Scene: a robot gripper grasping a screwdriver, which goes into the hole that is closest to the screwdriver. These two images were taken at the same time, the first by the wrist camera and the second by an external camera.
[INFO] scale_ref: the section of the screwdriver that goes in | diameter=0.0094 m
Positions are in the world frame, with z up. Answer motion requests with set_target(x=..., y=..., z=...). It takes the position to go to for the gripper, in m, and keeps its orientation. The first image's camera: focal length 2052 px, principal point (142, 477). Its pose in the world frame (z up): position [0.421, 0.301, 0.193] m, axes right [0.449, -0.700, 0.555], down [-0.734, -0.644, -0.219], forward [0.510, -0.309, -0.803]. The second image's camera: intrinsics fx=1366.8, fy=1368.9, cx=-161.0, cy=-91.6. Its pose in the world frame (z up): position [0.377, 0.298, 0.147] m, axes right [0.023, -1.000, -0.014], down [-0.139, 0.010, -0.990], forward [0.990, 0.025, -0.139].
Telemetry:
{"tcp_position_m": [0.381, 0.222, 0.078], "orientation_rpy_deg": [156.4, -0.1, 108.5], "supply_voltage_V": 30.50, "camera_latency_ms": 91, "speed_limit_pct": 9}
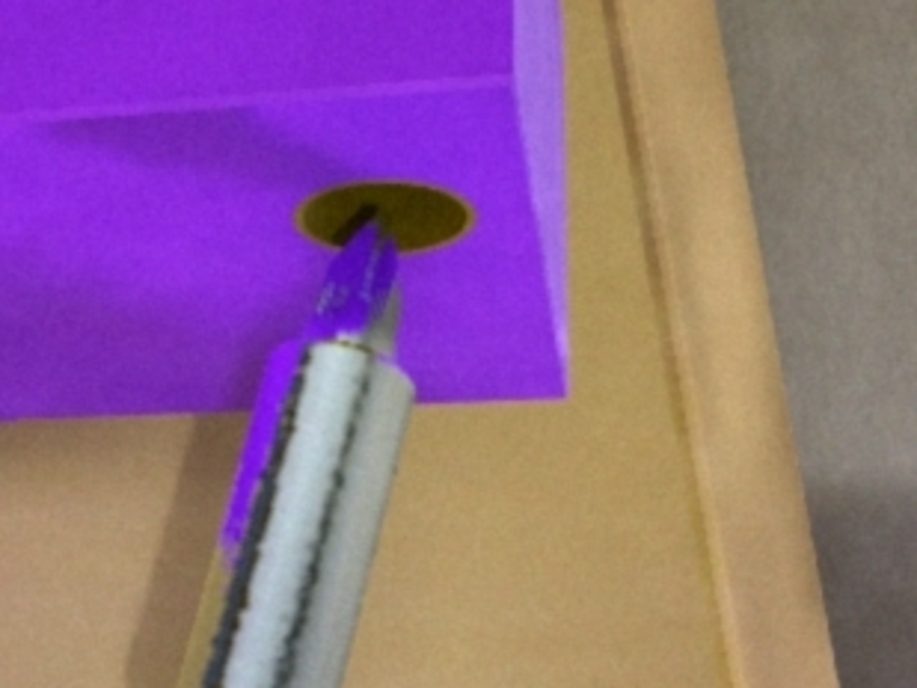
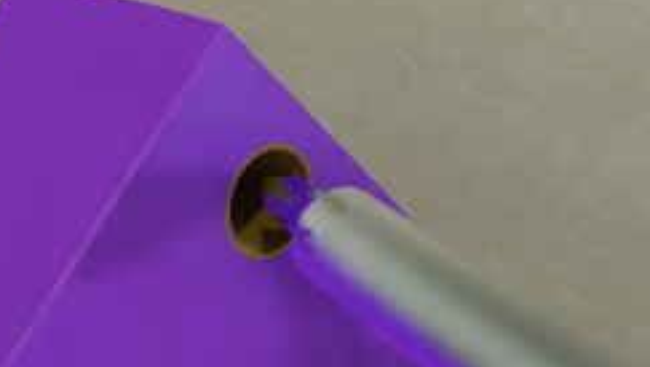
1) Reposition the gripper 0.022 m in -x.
set_target(x=0.359, y=0.222, z=0.078)

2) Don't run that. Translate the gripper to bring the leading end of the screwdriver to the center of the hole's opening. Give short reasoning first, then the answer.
Now at [0.381, 0.222, 0.078]
Move by [0.002, -0.001, -0.003]
x: 0.381 + 0.002 = 0.383
y: 0.222 - 0.001 = 0.221
z: 0.078 - 0.003 = 0.075
=> set_target(x=0.383, y=0.221, z=0.075)

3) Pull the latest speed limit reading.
9%
